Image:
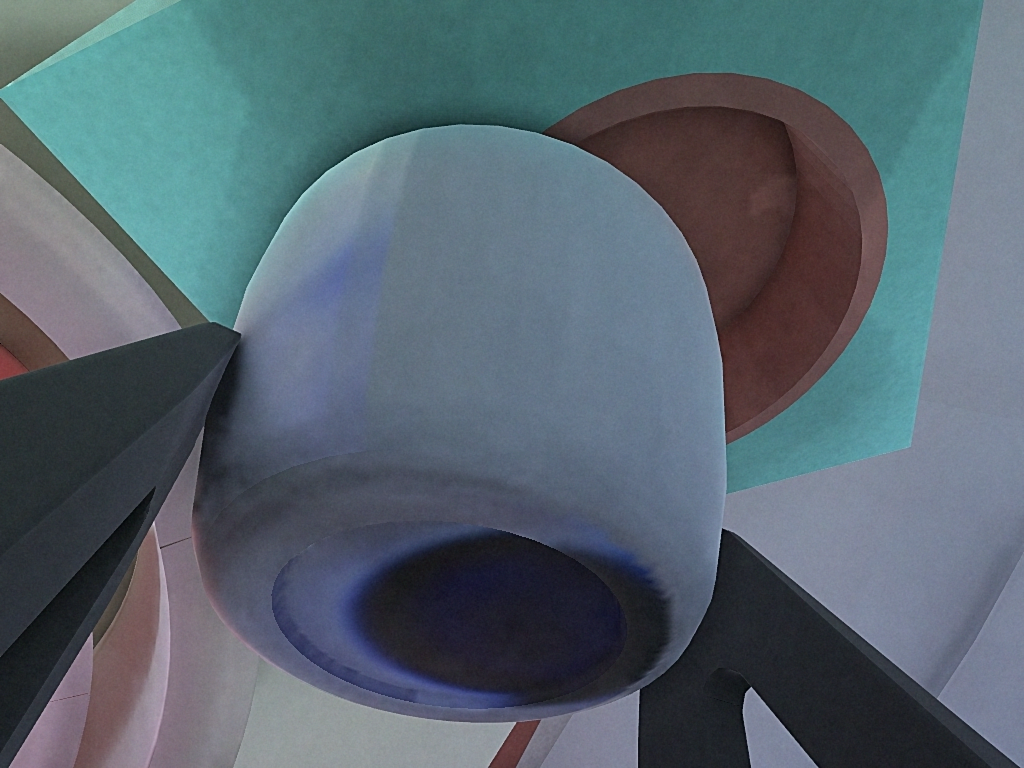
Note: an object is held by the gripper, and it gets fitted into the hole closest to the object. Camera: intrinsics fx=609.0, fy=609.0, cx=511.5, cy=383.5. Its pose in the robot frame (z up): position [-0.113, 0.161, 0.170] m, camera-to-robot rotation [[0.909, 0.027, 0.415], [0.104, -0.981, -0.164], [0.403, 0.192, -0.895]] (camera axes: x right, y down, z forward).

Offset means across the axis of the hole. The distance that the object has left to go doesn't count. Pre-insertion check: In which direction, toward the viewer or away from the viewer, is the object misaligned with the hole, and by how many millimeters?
Toward the viewer, 9.1 mm
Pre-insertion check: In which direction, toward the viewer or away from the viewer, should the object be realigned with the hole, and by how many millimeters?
Away from the viewer, 9.1 mm
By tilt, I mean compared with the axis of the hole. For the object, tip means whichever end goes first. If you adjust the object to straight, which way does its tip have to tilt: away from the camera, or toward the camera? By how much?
Toward the camera, 4 degrees
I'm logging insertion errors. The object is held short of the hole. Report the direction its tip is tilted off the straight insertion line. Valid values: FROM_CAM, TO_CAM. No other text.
FROM_CAM
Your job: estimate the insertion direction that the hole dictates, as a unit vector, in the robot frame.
[0.21, 0.56, -0.80]
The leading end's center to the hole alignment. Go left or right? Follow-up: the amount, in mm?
25.6 mm right
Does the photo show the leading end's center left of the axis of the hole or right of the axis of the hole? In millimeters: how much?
25.6 mm left
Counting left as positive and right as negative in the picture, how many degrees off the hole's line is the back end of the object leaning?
6°
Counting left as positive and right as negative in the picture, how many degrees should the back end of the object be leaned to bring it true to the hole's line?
-6°
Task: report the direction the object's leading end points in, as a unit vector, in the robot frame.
[0.33, 0.54, -0.78]
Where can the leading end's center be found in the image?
[475, 371]
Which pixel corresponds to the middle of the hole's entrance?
[643, 335]
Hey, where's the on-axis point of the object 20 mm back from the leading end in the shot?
[459, 483]
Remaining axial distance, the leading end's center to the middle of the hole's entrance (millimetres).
10.3 mm
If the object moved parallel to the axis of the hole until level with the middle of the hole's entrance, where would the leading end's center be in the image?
[473, 326]
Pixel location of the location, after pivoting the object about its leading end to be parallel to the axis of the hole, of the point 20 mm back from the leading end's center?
[480, 487]
